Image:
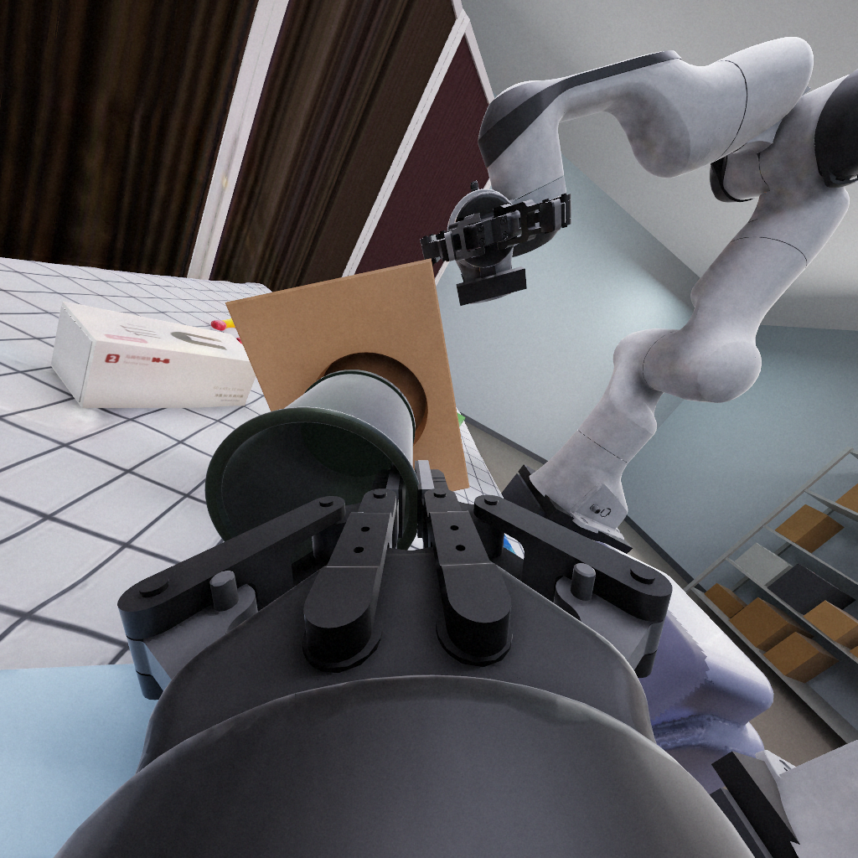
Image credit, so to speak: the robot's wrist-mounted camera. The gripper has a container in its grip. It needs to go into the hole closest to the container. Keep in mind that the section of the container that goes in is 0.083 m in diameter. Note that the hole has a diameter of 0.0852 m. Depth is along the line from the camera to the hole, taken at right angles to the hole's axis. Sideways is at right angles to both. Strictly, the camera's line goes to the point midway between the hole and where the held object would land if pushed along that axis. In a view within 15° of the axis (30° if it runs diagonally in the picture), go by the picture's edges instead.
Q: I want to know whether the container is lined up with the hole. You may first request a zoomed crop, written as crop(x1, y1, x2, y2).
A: crop(180, 290, 430, 540)
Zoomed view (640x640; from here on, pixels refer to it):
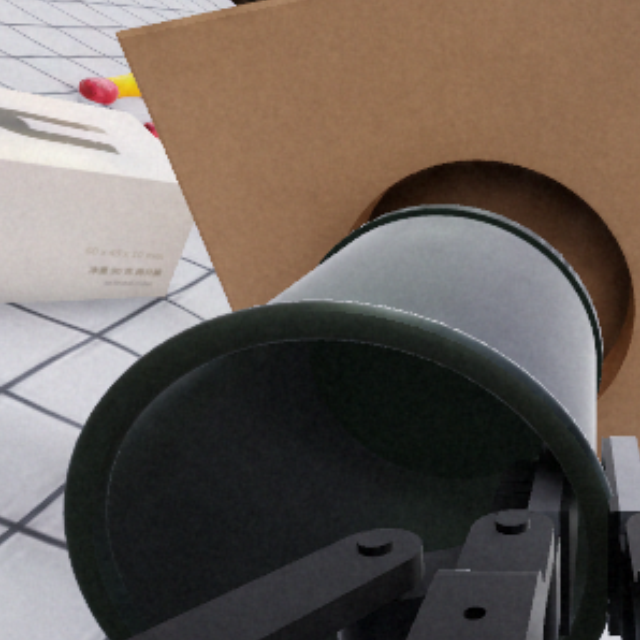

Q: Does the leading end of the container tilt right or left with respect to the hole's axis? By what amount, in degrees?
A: Right, 1°

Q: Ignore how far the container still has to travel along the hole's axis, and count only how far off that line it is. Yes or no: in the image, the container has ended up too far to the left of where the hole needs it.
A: Yes

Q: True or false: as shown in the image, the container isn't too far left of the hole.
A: False

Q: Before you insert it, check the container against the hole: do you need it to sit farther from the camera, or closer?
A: Closer

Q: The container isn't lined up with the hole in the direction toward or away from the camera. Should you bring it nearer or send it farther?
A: Nearer
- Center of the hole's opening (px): (486, 311)
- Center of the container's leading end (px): (453, 352)
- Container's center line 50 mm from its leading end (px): (414, 436)
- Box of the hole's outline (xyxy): [334, 159, 634, 443]
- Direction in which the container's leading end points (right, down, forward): [-0.05, -0.37, 0.93]
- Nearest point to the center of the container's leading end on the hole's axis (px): (482, 323)
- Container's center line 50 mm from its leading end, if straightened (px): (419, 437)
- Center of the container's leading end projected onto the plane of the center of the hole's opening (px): (458, 340)
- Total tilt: 1°
